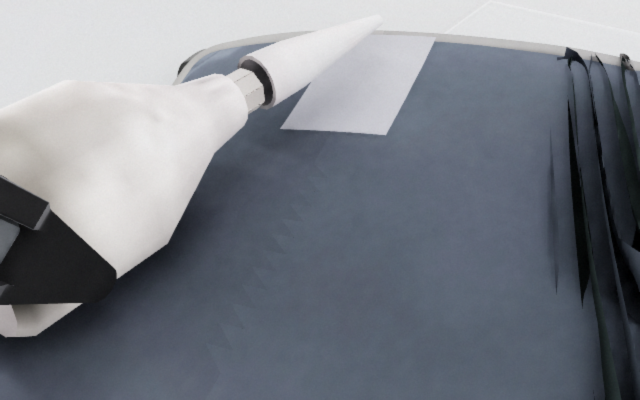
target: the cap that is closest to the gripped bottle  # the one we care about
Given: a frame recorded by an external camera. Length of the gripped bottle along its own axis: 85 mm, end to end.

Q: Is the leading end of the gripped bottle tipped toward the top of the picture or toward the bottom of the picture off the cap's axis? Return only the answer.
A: up
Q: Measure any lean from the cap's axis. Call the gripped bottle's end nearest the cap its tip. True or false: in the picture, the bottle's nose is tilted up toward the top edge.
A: True
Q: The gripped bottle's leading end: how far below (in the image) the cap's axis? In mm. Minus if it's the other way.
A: 0
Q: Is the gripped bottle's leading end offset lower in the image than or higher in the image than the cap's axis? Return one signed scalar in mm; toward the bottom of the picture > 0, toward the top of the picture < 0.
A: 0
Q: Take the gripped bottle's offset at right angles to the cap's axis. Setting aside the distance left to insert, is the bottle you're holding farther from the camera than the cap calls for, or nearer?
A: Farther
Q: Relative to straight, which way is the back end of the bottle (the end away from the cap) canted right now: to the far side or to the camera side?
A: Camera side
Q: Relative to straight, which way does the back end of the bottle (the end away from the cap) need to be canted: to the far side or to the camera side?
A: Far side
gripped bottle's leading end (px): [249, 88]
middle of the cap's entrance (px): [256, 82]
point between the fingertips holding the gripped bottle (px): [55, 245]
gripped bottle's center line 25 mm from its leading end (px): [180, 127]
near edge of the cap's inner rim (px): [268, 76]
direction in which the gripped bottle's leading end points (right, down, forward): [0.62, -0.49, 0.61]
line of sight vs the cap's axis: 57 degrees
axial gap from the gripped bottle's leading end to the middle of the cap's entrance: 1 mm
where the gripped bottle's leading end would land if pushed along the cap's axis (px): [253, 86]
